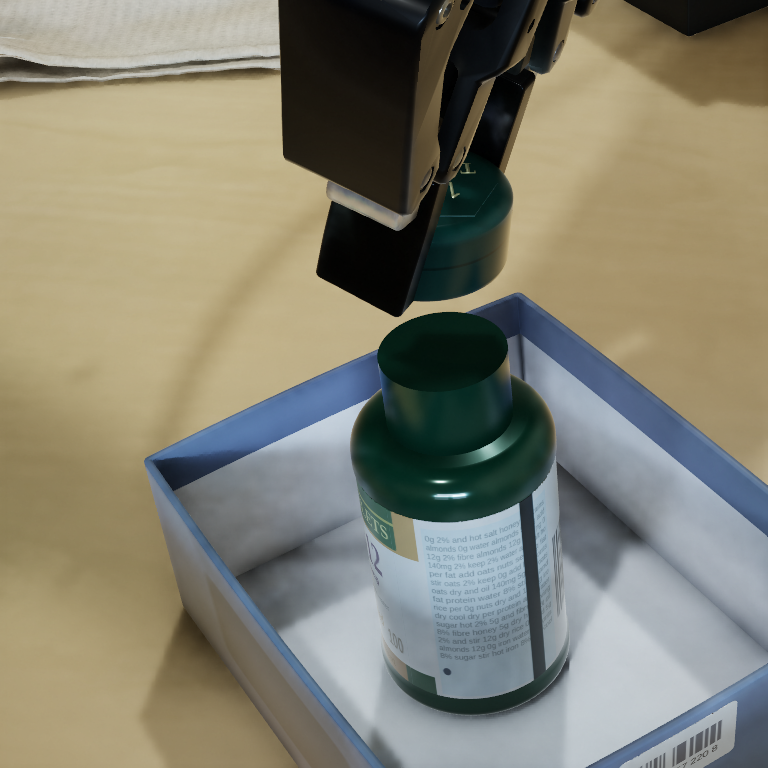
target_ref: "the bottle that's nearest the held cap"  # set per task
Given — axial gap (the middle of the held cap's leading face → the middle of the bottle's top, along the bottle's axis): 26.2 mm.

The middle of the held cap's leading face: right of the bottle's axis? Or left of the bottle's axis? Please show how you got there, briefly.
Lower end at (421, 251), bottle at (442, 350)
Gap along the axis ≈ 26.2 mm
Pushed straight on, it lands at (431, 343)
Its miss has a component of 9.4 px left
Scale that way ≈ 4.23 px/mm
Offset = 9.4 / 4.23 = 2.2 mm
Answer: Left

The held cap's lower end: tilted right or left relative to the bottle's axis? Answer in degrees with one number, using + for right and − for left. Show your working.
Lower end at (421, 251)
10 mm back along its center line: (422, 215)
If it were straight, that would be at (416, 214)
The difference has a component of 5.8 px right
At about 4.46 px/mm, that's 5.8 / 4.46 = 1.3 mm
Its tail end leans asin(1.3 / 10) = 7° that way, so its lower end points left
Answer: -7

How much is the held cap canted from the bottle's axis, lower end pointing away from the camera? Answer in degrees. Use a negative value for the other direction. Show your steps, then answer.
If it were straight, the held cap would be seen about 56° from end-on
It's seen about 55° from end-on
Its tail end leans 56 - 55 = 1° toward the camera, so its lower end points away from the camera
Answer: 1

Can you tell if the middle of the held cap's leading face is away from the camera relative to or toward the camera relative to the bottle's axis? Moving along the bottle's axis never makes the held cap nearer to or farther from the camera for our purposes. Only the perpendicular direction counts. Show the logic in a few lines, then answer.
Lower end at (421, 251), bottle at (442, 350)
Gap along the axis ≈ 26.2 mm
Pushed straight on, it lands at (431, 343)
Its miss has a component of 8.6 px away from the camera
Scale that way ≈ 2.54 px/mm
Offset = 8.6 / 2.54 = 3.4 mm
Answer: Away

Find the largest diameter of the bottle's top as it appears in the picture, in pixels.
131

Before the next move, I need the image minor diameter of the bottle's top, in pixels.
79

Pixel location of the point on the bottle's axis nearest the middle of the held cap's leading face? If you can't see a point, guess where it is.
(431, 258)
